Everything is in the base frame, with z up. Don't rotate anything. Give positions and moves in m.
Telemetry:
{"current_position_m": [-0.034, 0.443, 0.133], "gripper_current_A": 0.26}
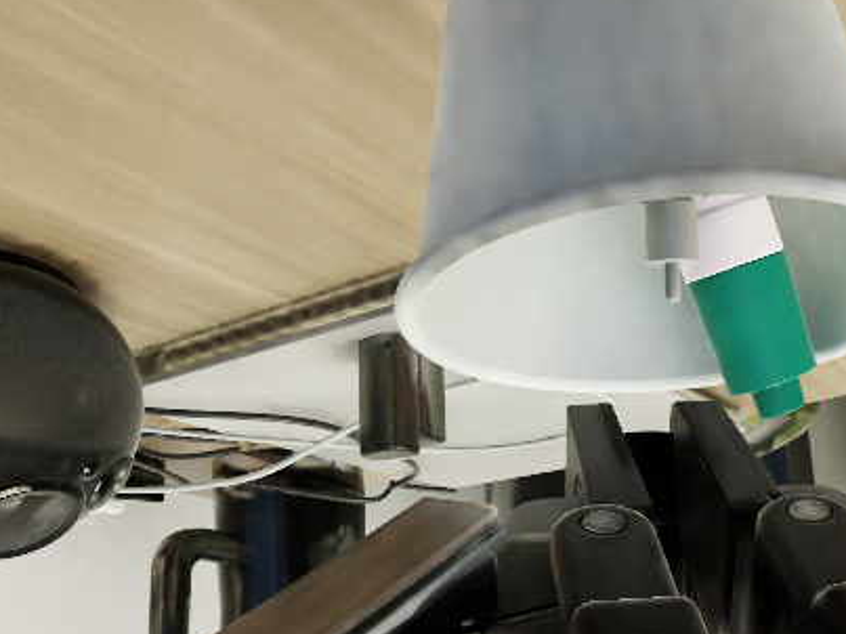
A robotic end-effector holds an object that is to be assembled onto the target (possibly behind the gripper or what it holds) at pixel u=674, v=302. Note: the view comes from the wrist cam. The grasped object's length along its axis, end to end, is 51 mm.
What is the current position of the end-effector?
[-0.034, 0.443, 0.133]

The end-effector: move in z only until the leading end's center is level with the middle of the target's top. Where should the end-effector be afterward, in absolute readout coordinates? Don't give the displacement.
[-0.034, 0.443, 0.110]

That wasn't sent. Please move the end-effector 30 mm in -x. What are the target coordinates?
[-0.064, 0.443, 0.133]
